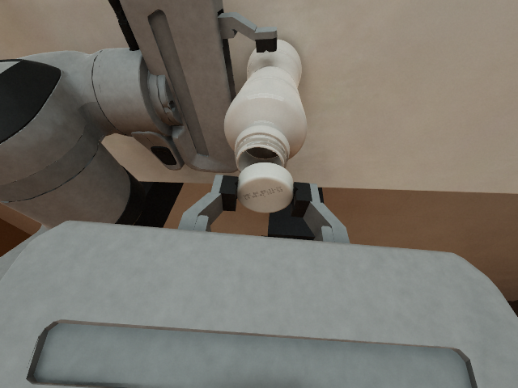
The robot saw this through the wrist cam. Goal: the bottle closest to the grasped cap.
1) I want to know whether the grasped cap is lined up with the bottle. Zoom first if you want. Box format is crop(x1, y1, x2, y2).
crop(220, 130, 320, 230)
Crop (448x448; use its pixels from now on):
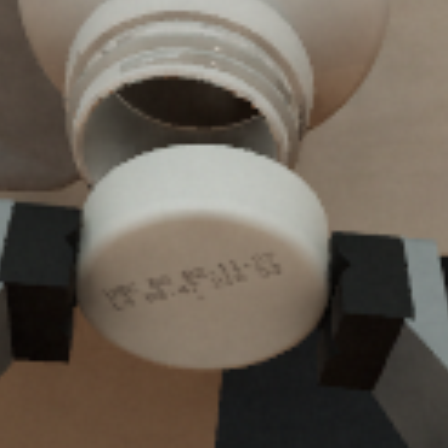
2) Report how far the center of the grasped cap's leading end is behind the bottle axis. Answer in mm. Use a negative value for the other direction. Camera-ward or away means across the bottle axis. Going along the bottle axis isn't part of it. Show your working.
Leading end at (203, 237), bottle at (178, 159)
Gap along the axis ≈ 5.9 mm
Pushed straight on, it lands at (206, 211)
Its miss has a component of 48.0 px away from the viewer
Scale that way ≈ 4.62 px/mm
Offset = 48.0 / 4.62 = 10.4 mm
Answer: 10.4
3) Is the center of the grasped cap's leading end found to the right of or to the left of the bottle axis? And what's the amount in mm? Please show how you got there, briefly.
Leading end at (203, 237), bottle at (178, 159)
Gap along the axis ≈ 5.9 mm
Pushed straight on, it lands at (206, 211)
Its miss has a component of 34.5 px to the right
Scale that way ≈ 6.4 px/mm
Offset = 34.5 / 6.4 = 5.4 mm
Answer: 5.4 mm right
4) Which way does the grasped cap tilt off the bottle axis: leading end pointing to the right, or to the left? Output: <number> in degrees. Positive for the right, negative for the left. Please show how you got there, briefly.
Leading end at (203, 237)
10 mm back along its center line: (201, 285)
If it were straight, that would be at (197, 285)
The difference has a component of 3.6 px to the right
At about 6.7 px/mm, that's 3.6 / 6.7 = 0.5 mm
Its back end leans asin(0.5 / 10) = 3° that way, so its leading end points to the left
Answer: -3
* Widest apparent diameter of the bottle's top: 219 px
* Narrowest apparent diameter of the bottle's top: 163 px
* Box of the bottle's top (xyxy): [70, 68, 288, 234]
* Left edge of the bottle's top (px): (69, 144)
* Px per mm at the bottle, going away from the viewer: 4.9
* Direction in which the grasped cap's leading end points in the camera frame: [0.05, -0.75, 0.66]
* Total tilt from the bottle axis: 3°
